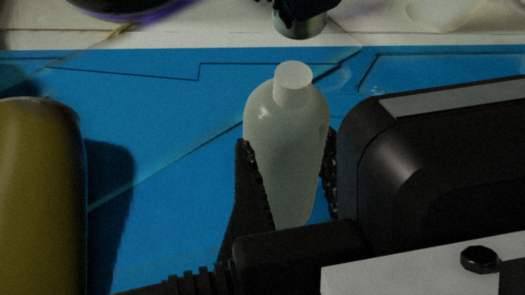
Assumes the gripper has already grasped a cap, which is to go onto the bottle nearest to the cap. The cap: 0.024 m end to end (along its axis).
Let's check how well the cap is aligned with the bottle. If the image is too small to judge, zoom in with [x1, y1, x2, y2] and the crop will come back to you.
[240, 0, 370, 130]
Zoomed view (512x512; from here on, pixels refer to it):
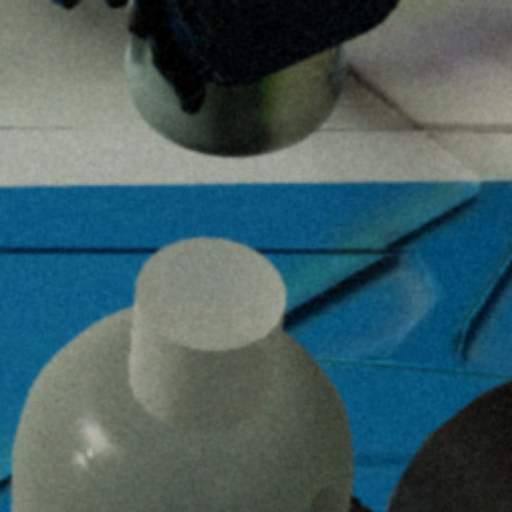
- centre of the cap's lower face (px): (235, 77)
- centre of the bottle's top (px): (210, 292)
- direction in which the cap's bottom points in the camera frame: [0.03, 0.54, 0.84]
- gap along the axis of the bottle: 15.2 mm
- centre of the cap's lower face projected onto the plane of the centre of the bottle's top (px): (217, 233)

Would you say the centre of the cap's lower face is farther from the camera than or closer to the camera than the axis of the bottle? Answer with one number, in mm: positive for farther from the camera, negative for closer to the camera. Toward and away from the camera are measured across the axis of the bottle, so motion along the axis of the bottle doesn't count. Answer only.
5.9

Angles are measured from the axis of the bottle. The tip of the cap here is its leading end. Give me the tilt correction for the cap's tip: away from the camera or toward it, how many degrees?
Toward the camera, 2.6°

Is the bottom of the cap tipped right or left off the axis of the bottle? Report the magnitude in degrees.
right, 3.3 deg

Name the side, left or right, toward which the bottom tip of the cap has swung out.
right
